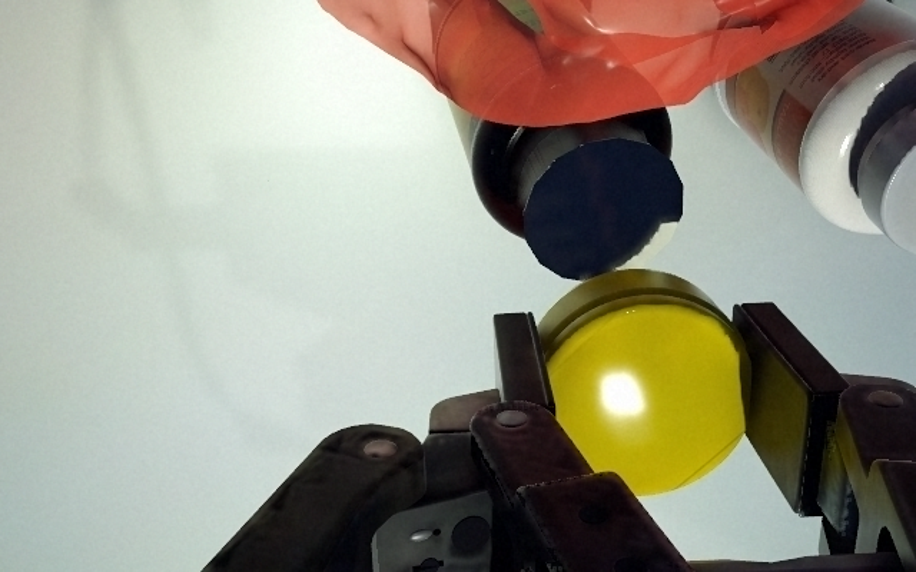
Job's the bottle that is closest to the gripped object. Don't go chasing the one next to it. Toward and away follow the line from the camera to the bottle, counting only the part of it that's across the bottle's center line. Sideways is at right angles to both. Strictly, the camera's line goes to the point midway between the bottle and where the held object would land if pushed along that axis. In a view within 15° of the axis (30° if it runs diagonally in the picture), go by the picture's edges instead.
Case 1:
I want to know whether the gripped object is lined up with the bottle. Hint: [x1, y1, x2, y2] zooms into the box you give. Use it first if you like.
[390, 20, 880, 510]
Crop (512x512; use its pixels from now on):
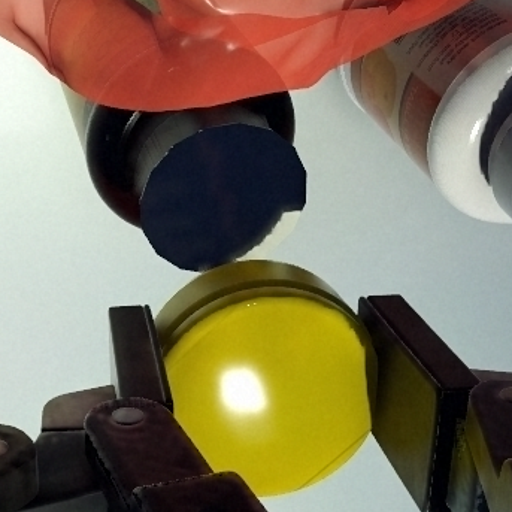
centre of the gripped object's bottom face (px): (249, 361)
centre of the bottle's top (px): (224, 202)
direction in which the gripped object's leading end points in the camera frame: [-0.03, -0.38, 0.92]
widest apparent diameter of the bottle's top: 173 px
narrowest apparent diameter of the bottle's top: 141 px
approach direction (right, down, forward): [-0.14, -0.56, 0.82]
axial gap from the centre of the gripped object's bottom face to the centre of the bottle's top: 38.4 mm
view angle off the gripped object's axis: 29.9 deg
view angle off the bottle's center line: 34.2 deg
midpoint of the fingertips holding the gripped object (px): (250, 350)
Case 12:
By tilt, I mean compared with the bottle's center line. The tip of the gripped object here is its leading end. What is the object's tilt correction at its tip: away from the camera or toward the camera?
The tip needs 13.5° toward the camera.
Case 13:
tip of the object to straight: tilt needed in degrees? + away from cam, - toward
-13.5°
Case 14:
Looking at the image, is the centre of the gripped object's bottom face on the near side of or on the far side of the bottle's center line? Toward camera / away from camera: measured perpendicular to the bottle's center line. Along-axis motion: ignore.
far side
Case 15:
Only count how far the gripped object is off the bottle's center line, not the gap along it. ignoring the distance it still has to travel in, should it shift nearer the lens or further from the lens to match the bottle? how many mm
nearer the lens, 7.5 mm
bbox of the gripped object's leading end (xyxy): [140, 259, 357, 454]
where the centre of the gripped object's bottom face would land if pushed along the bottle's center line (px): (196, 248)
